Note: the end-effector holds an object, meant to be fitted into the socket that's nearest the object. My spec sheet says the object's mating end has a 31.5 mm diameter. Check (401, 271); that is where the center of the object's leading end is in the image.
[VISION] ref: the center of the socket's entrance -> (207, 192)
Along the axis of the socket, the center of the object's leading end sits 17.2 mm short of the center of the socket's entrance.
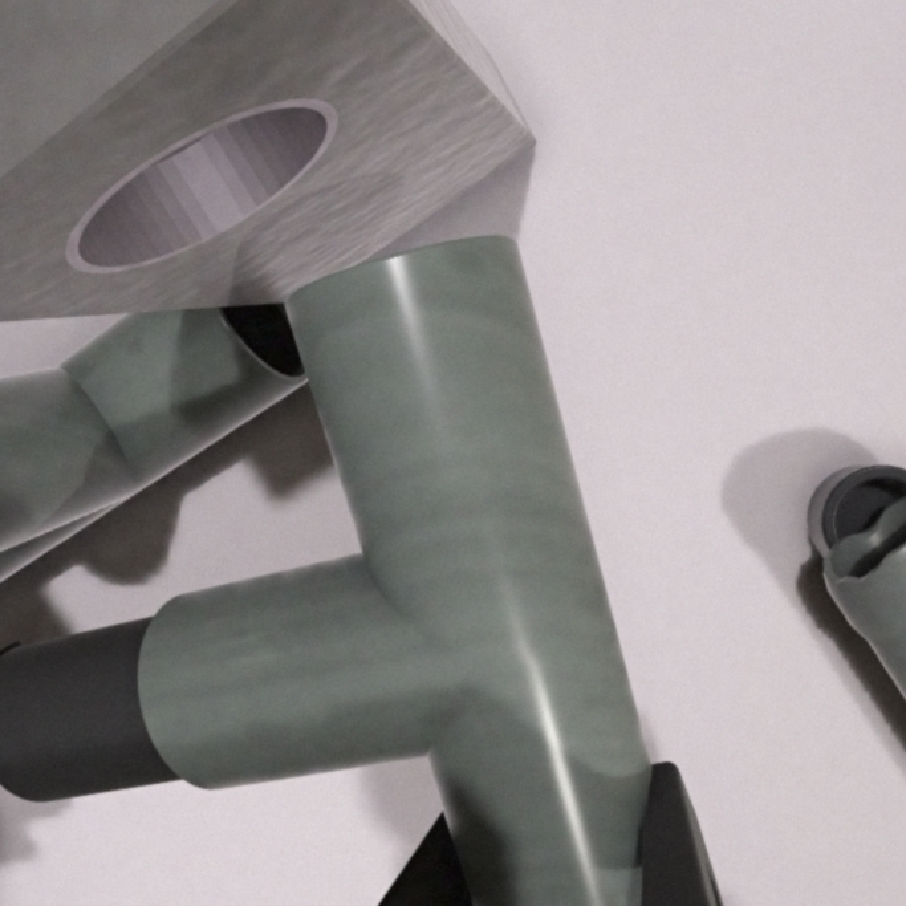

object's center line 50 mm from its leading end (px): (501, 625)
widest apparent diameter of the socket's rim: 280 px
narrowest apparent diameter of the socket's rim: 92 px
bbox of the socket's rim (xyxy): [78, 107, 326, 266]
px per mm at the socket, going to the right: 8.5
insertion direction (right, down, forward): [-0.50, -0.84, -0.21]
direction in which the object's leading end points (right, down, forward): [-0.26, -0.94, -0.22]
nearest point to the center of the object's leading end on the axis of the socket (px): (289, 324)
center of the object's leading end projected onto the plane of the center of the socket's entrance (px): (329, 148)
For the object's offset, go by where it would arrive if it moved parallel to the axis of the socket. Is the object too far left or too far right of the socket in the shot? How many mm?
Right, 16 mm
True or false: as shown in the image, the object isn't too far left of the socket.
True
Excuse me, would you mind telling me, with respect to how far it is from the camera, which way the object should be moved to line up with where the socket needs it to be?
Nearer the camera
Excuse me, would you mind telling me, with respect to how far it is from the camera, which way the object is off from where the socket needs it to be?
Too far from the camera
